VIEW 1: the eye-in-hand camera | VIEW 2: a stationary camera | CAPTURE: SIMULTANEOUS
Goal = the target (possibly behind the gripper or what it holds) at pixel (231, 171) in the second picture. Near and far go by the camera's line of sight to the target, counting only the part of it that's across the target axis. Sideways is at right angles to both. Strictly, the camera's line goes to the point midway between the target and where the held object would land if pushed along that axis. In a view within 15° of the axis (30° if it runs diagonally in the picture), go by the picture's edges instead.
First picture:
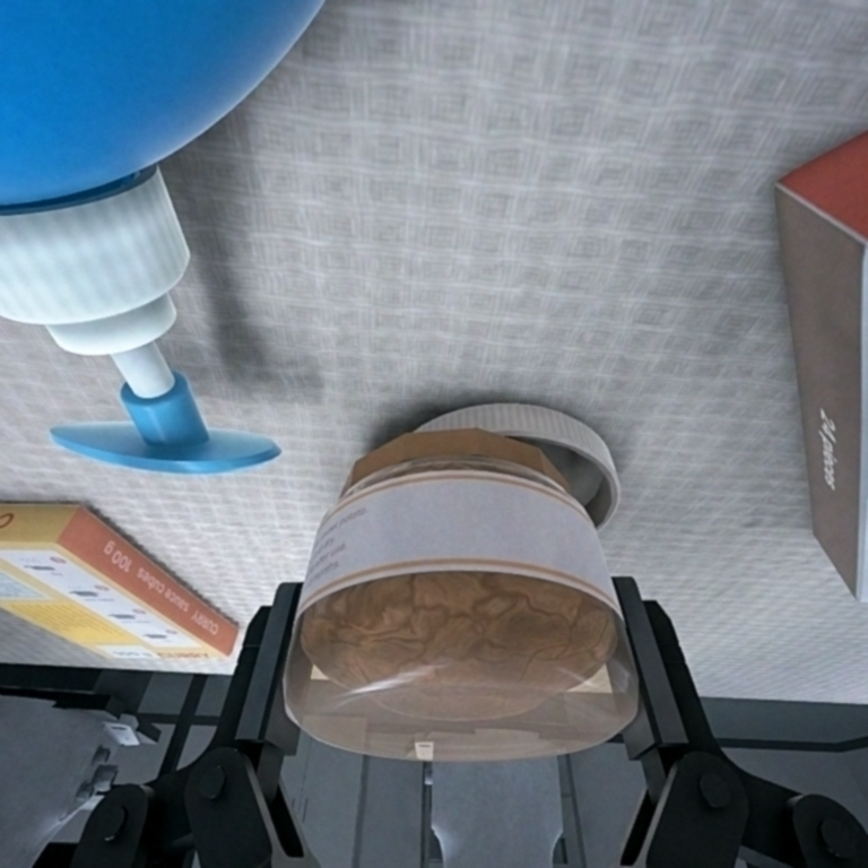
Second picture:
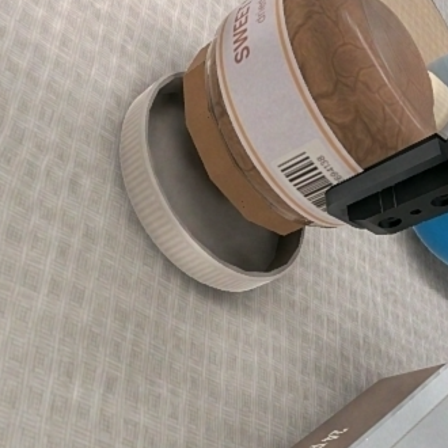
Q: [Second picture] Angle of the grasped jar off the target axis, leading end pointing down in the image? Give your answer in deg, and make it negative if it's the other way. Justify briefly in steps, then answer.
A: Leading end at (255, 138)
50 mm back along its center line: (379, 66)
If it were straight, that would be at (375, 62)
The difference has a component of 5.9 px down in the image
At about 3.18 px/mm, that's 5.9 / 3.18 = 1.9 mm
Its back end leans asin(1.9 / 50) = 2° that way, so its leading end points up in the image
Final answer: -2
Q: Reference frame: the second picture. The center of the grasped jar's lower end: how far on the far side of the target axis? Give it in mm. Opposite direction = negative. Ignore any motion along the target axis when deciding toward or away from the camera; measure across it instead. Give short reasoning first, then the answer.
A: The second picture: leading end at (255, 138), target at (231, 171)
The first picture: leading end at (453, 509), target at (498, 511)
Let g be the gap along the axis, d the offset away from the second picture's camera, and s the offset downward in the second picture
s ≈ -5.3 mm
In the second picture it looks 13.4 mm out along the axis: 0.83 g + 0.56 d + 0.01 s = 13.4
In the first picture it looks -1.8 mm out along the axis: 0.84 g - 0.43 d - 0.34 s = -1.8
Solving: g = 4.6 mm, d = 17.3 mm
Final answer: 17.3
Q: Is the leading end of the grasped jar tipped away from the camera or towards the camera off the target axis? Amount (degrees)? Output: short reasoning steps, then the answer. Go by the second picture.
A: If it were straight, the grasped jar would be seen about 59° from end-on
It's seen about 60° from end-on
Its back end leans 60 - 59 = 1° away from the camera, so its leading end points towards the camera
Final answer: Towards, 1 deg
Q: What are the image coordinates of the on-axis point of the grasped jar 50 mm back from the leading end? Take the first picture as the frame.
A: (456, 670)
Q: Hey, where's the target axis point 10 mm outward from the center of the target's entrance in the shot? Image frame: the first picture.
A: (500, 536)
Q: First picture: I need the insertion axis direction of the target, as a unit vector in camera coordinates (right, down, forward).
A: [0.02, -0.73, 0.68]
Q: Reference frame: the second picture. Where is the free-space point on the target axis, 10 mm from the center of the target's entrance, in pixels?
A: (252, 158)
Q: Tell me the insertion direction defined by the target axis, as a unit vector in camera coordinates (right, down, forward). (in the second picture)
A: [-0.59, 0.33, 0.74]
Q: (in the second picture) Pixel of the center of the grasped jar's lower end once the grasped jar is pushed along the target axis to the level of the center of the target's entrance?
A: (246, 144)
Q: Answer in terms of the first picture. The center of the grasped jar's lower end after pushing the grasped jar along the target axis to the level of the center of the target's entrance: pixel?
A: (453, 498)
